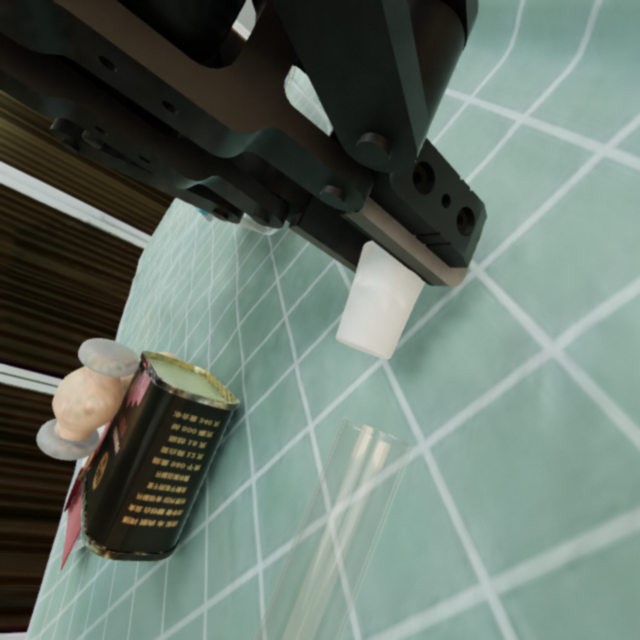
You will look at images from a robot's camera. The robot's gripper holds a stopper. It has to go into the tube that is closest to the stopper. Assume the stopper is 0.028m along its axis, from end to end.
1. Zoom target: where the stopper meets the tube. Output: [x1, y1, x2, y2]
[170, 180, 440, 450]
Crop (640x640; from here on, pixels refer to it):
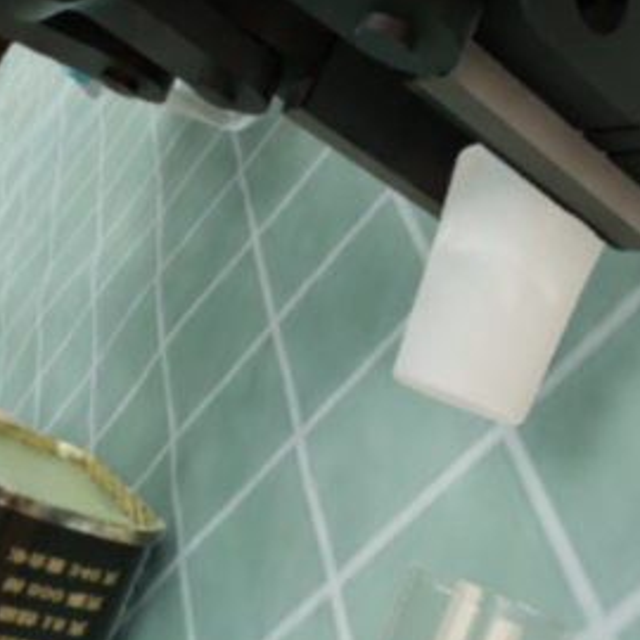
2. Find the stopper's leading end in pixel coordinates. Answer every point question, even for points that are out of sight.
[455, 401]
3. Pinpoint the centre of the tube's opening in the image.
[491, 596]
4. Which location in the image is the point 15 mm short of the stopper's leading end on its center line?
[500, 281]
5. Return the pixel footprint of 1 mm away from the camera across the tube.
1.2
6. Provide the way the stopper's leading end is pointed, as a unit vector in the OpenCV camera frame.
[-0.37, 0.92, -0.10]
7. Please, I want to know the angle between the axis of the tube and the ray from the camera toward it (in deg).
84
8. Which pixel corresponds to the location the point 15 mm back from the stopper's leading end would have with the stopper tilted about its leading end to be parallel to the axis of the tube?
[503, 282]
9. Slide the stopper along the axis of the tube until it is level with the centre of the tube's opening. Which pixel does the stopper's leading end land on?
[393, 555]
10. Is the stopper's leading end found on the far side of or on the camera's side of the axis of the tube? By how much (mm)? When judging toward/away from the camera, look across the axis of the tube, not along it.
2.4 mm to the camera's side
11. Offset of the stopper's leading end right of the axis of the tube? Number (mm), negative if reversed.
-11.8
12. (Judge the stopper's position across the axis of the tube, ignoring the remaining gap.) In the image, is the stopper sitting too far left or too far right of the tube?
Left
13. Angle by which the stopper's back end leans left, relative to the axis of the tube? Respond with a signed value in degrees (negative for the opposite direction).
+1
